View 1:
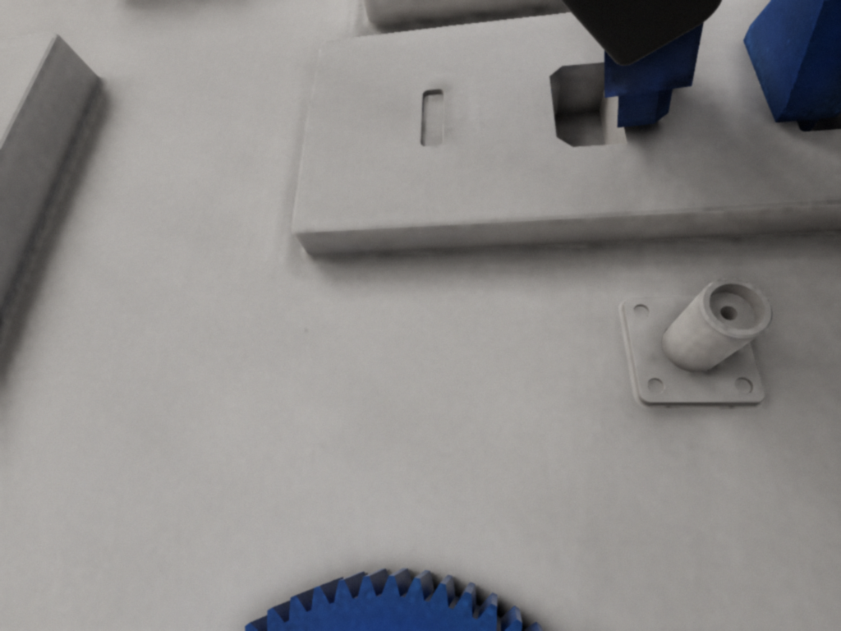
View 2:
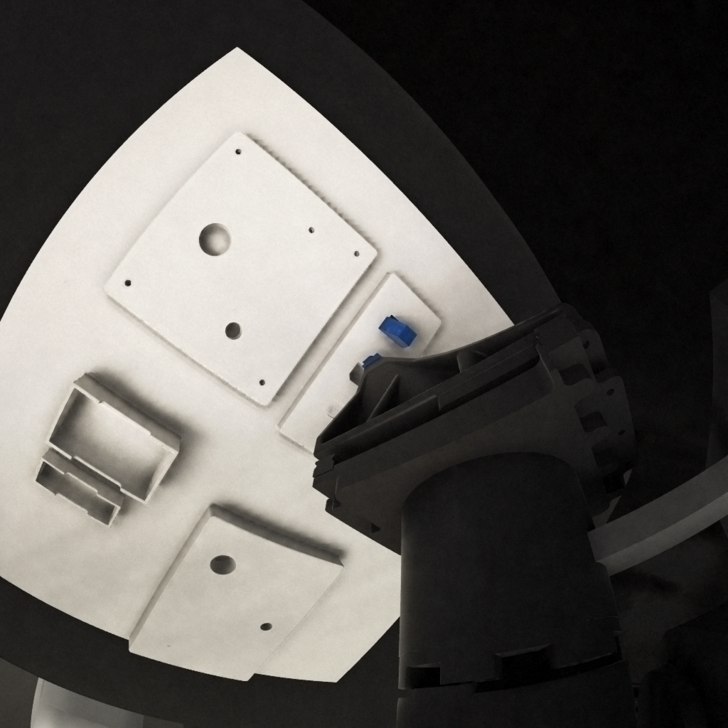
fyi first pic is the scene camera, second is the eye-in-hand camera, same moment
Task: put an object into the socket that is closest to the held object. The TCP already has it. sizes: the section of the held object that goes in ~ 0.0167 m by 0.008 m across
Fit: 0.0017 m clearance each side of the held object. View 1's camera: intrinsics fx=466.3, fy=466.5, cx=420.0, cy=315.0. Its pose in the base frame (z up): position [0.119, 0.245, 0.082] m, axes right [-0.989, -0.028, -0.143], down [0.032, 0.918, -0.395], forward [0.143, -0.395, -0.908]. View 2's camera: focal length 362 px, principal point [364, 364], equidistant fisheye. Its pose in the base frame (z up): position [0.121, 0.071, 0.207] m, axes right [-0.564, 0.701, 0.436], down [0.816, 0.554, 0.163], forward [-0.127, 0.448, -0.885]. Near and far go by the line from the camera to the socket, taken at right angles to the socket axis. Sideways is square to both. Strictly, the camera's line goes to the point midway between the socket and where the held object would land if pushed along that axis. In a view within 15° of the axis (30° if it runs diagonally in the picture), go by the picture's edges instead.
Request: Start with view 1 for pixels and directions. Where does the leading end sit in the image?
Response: [643, 89]
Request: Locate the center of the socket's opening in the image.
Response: [585, 102]
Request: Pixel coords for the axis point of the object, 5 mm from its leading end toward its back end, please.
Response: [645, 64]
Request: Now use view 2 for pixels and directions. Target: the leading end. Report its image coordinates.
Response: [375, 367]
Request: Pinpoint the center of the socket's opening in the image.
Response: [364, 378]
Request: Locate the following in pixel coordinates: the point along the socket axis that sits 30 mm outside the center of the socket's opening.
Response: [389, 389]
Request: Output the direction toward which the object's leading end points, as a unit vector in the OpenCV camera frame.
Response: [-0.29, -0.30, 0.91]
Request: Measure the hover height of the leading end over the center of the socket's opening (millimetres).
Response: 2 mm
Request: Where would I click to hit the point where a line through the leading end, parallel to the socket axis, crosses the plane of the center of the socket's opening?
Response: [373, 366]
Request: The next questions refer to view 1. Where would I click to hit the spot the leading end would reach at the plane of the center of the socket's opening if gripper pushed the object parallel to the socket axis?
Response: [639, 99]
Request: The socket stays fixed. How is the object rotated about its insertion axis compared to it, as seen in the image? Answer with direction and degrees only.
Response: clockwise 9.8 degrees
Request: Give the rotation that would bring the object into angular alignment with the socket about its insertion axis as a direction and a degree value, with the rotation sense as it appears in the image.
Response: anticlockwise 9.8 deg
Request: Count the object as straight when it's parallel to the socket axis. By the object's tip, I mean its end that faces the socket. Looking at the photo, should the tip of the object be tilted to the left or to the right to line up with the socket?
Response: To the left.
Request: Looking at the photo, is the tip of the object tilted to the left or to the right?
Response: To the right.
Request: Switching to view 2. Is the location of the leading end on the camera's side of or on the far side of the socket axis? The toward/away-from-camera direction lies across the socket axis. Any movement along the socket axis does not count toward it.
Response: far side
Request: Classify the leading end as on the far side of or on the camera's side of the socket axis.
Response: far side
